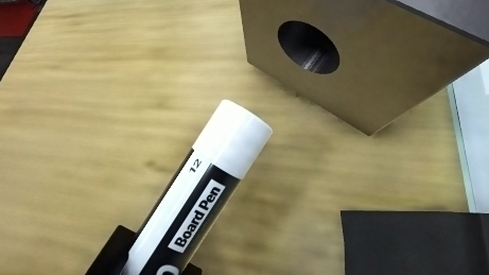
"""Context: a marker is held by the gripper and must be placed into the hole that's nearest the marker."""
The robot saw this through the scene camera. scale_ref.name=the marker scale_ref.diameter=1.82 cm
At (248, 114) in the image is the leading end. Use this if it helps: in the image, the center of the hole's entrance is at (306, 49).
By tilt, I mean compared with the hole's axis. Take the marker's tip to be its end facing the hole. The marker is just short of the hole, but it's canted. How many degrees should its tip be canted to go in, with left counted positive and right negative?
-4°
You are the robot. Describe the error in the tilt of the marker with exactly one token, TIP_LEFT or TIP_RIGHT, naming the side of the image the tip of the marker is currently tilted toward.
TIP_LEFT
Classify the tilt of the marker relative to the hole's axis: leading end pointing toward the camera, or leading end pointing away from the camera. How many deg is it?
6° toward
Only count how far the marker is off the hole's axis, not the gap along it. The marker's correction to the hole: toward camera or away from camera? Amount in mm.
Toward camera, 2 mm.
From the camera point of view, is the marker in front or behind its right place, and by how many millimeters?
Behind, 2 mm
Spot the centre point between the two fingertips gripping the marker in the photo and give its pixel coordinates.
(147, 268)
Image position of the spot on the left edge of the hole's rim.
(278, 28)
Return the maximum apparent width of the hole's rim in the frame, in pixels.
71
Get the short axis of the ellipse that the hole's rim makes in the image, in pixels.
41
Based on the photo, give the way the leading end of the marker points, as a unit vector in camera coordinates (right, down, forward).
[0.54, -0.84, 0.09]
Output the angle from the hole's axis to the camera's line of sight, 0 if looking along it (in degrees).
58
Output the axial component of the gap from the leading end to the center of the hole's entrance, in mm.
28
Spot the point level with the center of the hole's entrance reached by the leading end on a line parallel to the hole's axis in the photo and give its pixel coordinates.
(299, 48)
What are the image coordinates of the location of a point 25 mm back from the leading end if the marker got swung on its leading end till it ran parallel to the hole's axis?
(196, 182)
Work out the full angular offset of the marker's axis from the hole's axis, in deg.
8
